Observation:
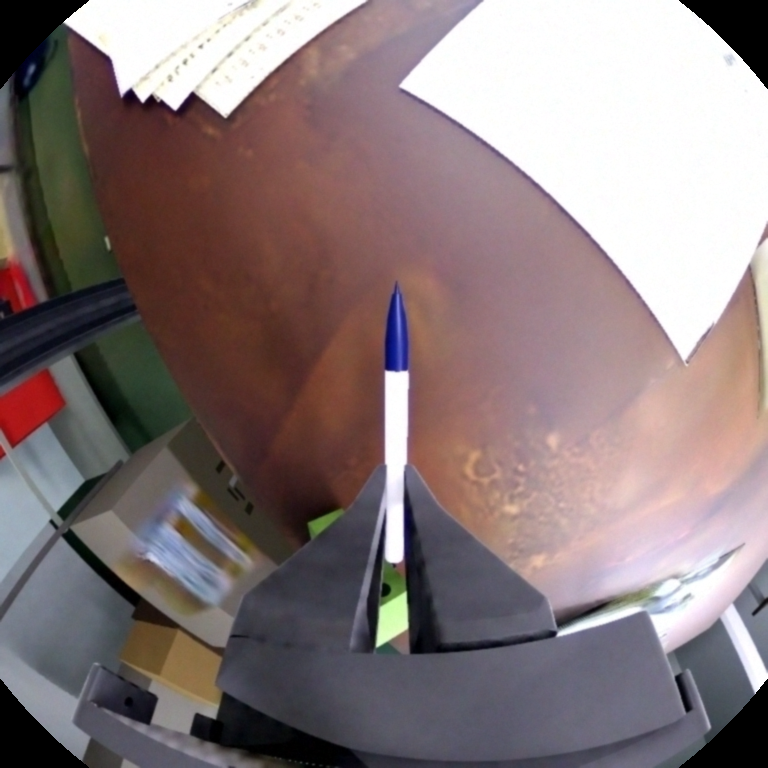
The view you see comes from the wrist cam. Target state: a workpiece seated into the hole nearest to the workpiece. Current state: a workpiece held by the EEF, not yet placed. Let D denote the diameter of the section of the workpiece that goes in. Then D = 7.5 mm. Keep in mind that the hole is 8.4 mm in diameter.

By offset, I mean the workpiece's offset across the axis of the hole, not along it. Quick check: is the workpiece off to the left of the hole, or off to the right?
It's off to the right.
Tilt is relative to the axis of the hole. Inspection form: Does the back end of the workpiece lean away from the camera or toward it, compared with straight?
The back end leans 11° away from the camera.
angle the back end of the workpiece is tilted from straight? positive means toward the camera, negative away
-11°
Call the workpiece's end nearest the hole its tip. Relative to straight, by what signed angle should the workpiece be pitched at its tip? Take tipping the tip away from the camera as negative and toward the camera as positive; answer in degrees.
-11°
